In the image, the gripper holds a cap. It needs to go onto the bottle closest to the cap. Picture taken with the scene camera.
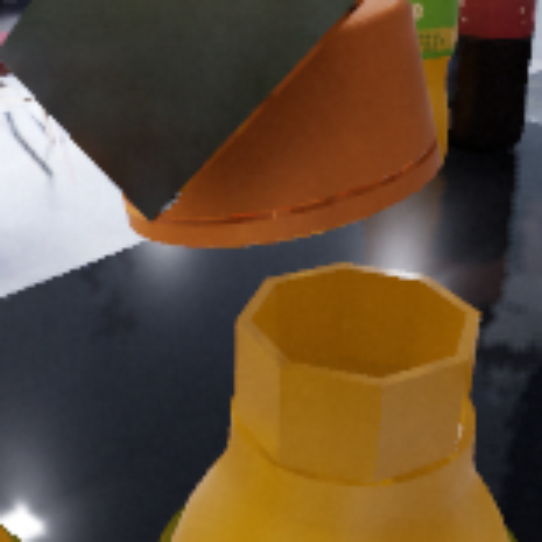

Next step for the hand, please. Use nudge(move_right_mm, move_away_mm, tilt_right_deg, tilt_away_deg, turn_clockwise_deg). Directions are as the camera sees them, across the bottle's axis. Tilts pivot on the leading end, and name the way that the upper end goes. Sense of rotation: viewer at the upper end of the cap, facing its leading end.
nudge(8.8, 1.8, 14, -5, 0)
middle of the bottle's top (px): (360, 317)
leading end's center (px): (284, 189)
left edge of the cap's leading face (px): (132, 213)
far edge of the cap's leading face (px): (295, 147)
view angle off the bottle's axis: 60°
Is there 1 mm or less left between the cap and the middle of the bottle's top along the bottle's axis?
no
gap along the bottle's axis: 15.7 mm
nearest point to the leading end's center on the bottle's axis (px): (369, 187)
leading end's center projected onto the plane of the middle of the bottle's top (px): (279, 321)
